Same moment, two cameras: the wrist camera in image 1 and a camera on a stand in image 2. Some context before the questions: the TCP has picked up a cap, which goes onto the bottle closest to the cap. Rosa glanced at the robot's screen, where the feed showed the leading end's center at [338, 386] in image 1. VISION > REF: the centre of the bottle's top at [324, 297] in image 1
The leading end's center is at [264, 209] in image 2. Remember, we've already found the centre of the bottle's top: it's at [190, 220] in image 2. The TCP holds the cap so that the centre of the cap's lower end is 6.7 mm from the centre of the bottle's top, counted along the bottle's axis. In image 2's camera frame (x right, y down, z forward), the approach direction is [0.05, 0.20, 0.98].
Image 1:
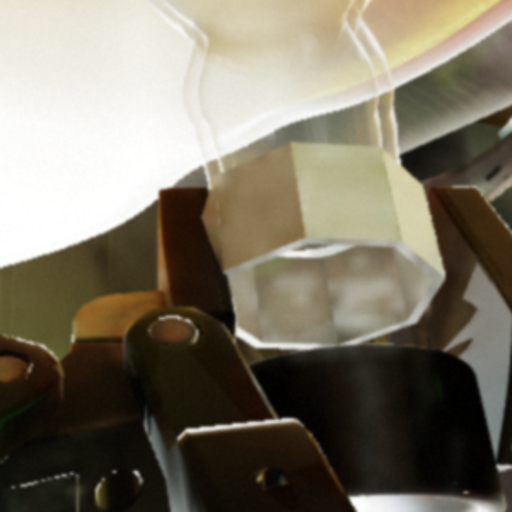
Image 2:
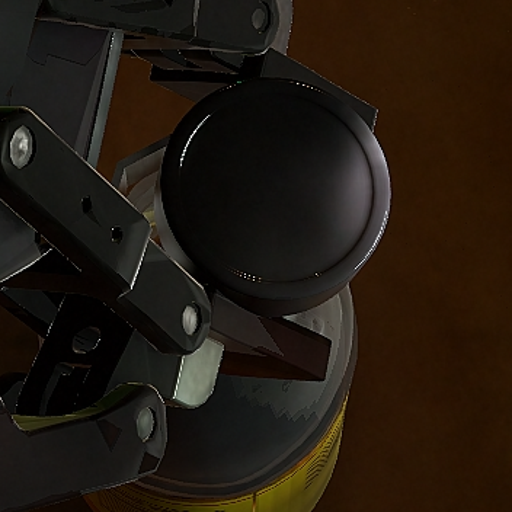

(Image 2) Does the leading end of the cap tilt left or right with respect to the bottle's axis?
left
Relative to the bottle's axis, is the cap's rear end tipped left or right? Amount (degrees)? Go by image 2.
7 degrees right
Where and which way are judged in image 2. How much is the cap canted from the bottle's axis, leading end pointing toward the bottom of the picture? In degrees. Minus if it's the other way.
-1
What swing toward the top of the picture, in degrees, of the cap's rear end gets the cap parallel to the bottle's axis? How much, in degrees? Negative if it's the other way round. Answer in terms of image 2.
1
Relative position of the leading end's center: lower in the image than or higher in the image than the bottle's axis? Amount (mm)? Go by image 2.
0.2 mm higher
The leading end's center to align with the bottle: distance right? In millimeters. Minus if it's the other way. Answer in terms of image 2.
-11.8
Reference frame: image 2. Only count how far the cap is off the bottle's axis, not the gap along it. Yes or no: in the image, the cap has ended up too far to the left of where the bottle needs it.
No
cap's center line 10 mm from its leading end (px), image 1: [349, 466]
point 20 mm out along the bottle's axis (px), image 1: [350, 454]
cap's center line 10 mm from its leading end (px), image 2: [271, 196]
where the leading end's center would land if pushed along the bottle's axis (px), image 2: [264, 218]
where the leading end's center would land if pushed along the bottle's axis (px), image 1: [330, 339]
